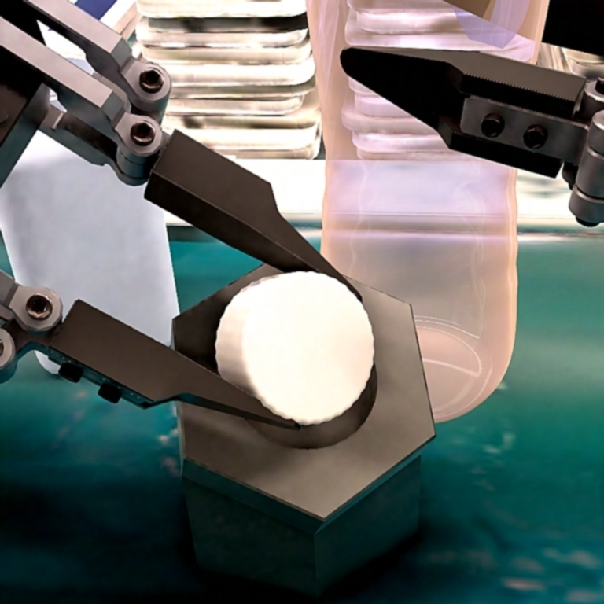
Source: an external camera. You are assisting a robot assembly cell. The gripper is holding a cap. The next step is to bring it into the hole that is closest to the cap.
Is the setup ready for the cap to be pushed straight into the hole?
No. Swing the cap's rear end 27° to the left and 12° further from the camera, pivoting on its leading end. Move the cap 8 mm to the right. Then slide it straight in.
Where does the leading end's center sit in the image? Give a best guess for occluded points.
[281, 348]
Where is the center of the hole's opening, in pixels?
[304, 376]
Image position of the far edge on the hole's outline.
[327, 313]
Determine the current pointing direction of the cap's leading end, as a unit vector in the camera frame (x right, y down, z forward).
[-0.49, 0.05, 0.87]
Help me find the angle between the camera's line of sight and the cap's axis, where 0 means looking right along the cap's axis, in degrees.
28°
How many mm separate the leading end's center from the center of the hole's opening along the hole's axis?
10 mm
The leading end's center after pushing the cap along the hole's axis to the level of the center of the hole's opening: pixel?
[276, 363]
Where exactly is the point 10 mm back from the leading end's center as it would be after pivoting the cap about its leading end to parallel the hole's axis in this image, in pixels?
[287, 332]
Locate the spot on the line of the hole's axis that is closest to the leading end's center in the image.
[310, 361]
